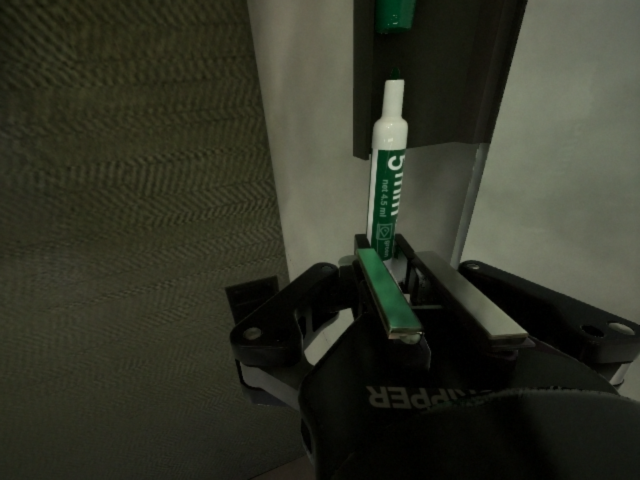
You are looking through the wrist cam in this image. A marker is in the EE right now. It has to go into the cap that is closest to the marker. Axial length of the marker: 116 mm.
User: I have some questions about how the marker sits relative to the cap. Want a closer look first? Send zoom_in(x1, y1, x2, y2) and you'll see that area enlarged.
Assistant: zoom_in(330, 0, 480, 150)
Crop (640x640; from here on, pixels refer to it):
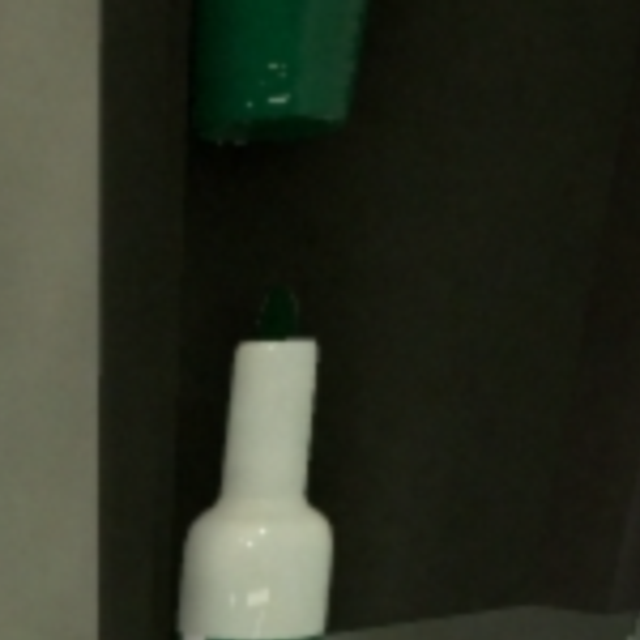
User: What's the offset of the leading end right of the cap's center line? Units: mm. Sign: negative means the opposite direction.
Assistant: 3
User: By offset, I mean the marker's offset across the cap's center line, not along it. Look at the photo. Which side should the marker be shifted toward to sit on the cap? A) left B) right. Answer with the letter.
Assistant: A
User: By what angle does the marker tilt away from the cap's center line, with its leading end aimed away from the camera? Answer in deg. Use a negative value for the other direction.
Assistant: 2
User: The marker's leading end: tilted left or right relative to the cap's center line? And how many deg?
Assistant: 1° left
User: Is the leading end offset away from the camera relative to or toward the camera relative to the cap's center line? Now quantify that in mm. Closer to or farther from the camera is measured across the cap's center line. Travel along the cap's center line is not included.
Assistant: Unclear from this view: probably between 10 mm toward and 2 mm away. A closer look or another angle would help.
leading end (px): (281, 287)
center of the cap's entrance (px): (269, 130)
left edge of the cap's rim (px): (202, 134)
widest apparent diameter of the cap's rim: 134 px
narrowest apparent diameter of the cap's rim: 22 px
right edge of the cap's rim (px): (337, 125)
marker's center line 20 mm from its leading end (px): (262, 492)
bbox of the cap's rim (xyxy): [203, 117, 337, 141]
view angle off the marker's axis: 86°
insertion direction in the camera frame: [-0.02, -0.86, -0.51]
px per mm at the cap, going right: 9.9
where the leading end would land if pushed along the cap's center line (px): (298, 123)
